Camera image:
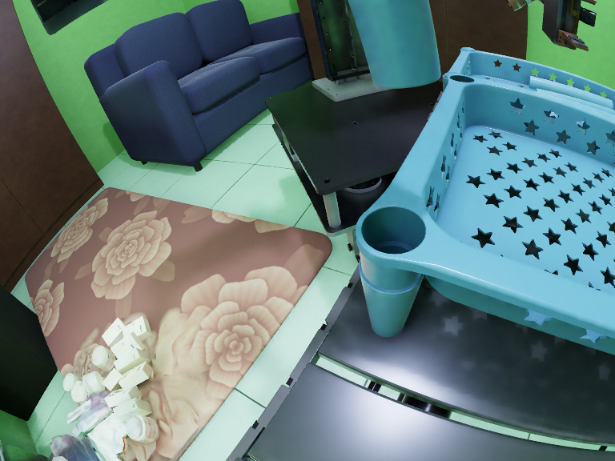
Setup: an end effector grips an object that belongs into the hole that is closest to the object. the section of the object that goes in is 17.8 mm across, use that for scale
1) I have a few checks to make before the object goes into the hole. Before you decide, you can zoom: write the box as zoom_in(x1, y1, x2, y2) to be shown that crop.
zoom_in(210, 0, 550, 340)
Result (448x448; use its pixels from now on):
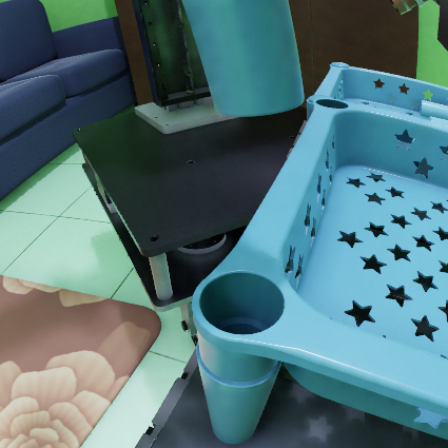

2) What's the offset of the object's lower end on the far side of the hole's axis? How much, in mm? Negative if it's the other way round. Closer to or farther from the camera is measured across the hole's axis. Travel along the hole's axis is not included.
14.0

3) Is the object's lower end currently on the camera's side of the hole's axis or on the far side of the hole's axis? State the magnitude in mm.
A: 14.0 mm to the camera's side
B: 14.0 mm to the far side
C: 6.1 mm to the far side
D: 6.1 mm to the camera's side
B

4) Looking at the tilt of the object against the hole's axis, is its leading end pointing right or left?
right

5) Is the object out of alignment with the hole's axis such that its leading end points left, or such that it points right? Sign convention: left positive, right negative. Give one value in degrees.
-7

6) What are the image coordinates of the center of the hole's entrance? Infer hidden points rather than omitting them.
(242, 299)

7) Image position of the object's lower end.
(260, 106)

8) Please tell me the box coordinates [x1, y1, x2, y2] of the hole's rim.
[199, 270, 284, 334]

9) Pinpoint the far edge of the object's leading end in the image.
(258, 95)

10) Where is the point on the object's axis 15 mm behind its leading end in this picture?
(243, 32)

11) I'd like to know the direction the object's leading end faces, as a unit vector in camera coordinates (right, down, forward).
[0.31, 0.69, 0.65]

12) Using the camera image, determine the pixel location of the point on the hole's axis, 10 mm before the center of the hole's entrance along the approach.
(242, 266)

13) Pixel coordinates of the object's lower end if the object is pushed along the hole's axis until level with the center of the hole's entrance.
(260, 260)

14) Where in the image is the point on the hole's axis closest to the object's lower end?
(238, 131)
